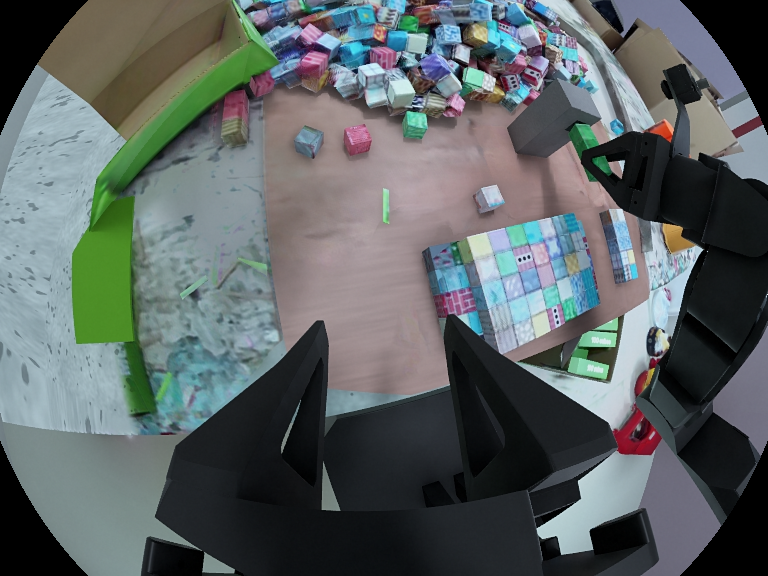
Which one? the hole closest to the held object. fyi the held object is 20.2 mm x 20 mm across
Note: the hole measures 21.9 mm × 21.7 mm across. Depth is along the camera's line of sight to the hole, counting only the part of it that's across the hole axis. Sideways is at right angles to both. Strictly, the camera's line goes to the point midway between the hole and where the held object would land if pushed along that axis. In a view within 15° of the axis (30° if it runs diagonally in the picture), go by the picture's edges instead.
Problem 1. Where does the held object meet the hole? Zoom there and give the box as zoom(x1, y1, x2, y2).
zoom(520, 80, 620, 180)
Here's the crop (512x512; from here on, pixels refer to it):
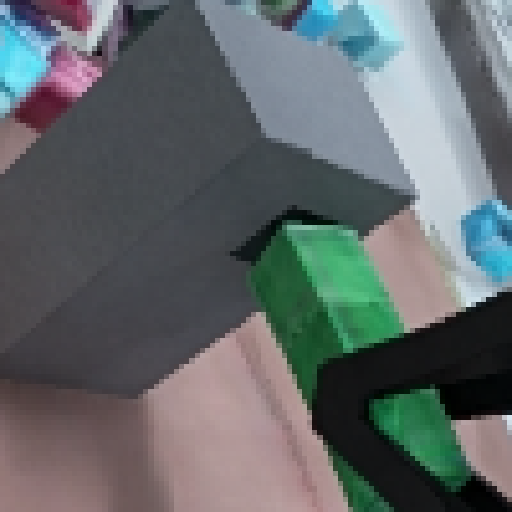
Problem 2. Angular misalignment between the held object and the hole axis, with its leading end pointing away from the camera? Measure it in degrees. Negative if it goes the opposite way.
4
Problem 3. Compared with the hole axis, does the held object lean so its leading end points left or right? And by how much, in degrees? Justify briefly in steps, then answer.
Leading end at (299, 252)
30 mm back along its center line: (357, 369)
If it were straight, that would be at (349, 376)
The difference has a component of 9.7 px right
At about 4.45 px/mm, that's 9.7 / 4.45 = 2.2 mm
Its tail end leans asin(2.2 / 30) = 4° that way, so its leading end points left
Final answer: 4 degrees left
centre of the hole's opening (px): (290, 241)
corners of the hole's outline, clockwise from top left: (226, 256), (291, 205), (354, 228), (289, 275)
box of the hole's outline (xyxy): [226, 205, 354, 275]
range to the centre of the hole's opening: 34.4 cm
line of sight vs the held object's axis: 60 degrees
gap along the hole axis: 2.8 mm
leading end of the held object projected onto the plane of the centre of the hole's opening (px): (294, 241)
